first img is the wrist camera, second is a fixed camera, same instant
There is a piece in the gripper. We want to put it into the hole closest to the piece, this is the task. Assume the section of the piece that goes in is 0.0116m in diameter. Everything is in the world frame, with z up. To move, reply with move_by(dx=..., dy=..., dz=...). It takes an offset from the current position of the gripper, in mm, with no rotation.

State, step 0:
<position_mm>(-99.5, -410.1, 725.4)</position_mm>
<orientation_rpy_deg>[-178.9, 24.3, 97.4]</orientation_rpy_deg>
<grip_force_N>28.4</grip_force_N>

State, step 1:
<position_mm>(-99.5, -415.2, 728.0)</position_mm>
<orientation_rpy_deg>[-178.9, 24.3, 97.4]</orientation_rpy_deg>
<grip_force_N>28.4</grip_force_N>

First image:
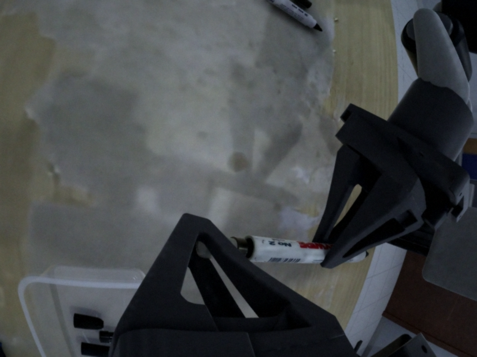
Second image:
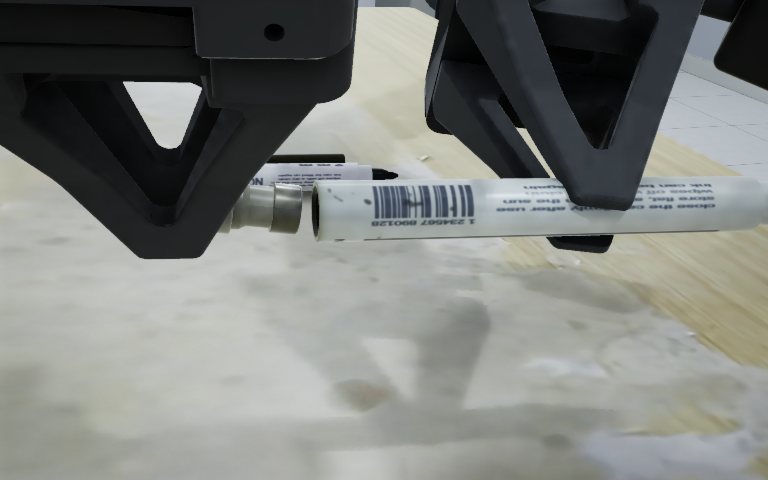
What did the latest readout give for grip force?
28.4 N
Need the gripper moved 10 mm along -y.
move_by(dx=0.0, dy=-10.0, dz=0.0)
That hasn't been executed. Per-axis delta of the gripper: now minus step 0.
(0.0, -5.1, 2.6)
